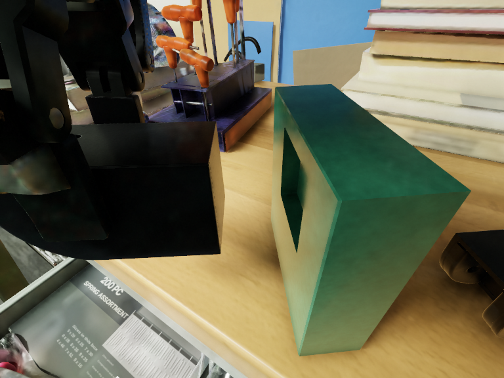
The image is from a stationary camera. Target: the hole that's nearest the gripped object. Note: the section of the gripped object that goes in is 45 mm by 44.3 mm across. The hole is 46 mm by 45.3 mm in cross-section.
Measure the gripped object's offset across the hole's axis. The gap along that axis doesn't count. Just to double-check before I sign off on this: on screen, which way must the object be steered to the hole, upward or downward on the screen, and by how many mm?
Downward, 4 mm
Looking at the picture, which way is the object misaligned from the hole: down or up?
Up
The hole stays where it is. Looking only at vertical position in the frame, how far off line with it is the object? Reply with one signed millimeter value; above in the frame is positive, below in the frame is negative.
+4 mm
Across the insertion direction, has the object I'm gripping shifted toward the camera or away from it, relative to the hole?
It has shifted toward the camera.
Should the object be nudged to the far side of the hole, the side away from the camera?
Yes
